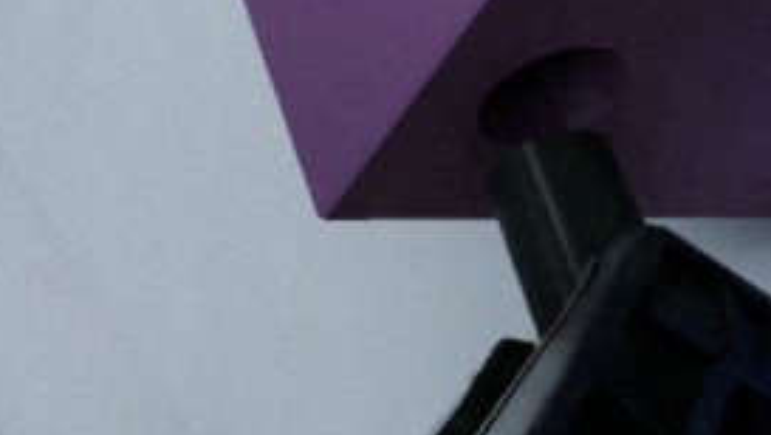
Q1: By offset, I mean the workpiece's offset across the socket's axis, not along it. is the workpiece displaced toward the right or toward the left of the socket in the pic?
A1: toward the left
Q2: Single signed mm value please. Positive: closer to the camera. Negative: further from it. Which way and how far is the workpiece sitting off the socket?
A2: -2
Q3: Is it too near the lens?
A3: No
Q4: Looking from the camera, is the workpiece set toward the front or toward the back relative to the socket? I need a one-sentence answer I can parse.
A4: It is set toward the back.
